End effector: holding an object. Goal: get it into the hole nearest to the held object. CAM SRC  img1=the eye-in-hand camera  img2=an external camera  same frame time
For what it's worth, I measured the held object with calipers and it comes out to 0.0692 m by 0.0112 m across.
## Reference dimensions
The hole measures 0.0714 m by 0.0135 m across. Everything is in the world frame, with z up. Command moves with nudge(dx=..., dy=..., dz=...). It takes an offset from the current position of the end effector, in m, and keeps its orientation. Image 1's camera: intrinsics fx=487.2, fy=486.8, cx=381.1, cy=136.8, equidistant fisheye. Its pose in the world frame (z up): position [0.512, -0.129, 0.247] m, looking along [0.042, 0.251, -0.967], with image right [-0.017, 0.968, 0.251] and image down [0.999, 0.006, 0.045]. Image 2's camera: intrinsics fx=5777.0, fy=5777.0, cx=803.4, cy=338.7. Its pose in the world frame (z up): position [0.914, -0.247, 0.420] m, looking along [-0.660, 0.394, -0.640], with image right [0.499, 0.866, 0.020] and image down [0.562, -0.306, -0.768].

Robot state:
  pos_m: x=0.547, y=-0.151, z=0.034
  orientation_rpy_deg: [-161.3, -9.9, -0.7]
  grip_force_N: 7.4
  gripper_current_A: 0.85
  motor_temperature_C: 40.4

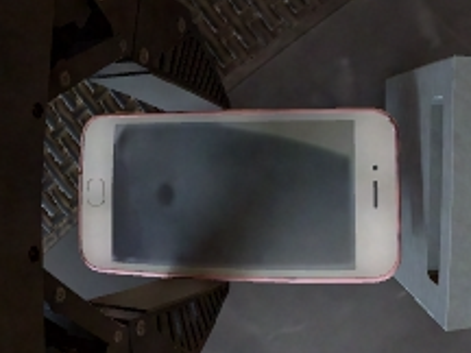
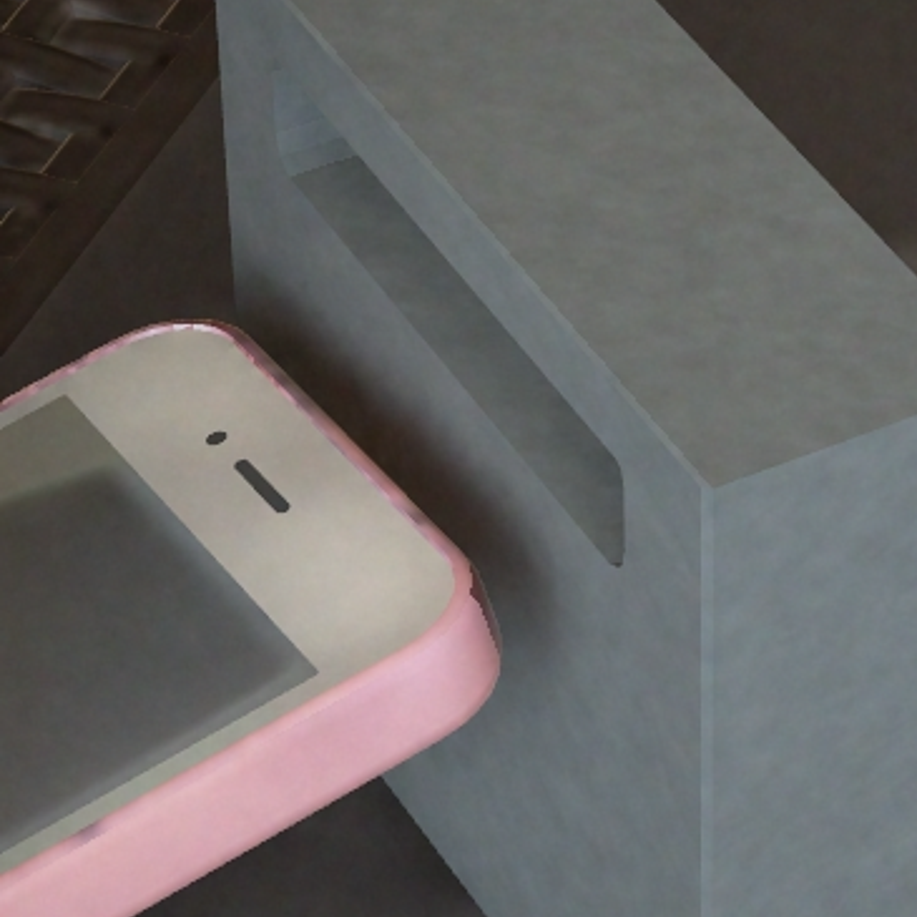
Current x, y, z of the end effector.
x=0.547, y=-0.151, z=0.034
